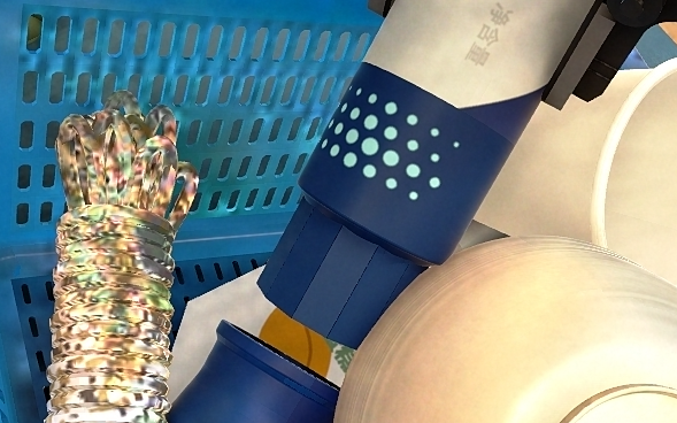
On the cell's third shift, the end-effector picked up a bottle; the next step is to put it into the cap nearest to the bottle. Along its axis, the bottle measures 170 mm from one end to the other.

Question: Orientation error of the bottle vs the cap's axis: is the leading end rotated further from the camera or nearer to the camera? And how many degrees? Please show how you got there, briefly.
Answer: If it were straight, the bottle would be seen about 92° from end-on
It's seen about 77° from end-on
Its rear end leans 92 - 77 = 15° nearer to the camera, so its leading end points further from the camera
So: Further, 15°
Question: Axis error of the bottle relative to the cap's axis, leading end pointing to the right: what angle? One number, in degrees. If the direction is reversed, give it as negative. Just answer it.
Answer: 1
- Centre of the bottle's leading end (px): (319, 315)
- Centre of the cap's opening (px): (292, 360)
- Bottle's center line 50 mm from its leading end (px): (404, 164)
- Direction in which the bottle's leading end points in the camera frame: [-0.48, 0.87, 0.12]
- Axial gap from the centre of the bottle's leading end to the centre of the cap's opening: 15.4 mm
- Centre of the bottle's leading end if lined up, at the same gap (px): (319, 315)
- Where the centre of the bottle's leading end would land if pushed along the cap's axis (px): (292, 361)
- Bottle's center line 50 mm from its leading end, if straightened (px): (405, 171)
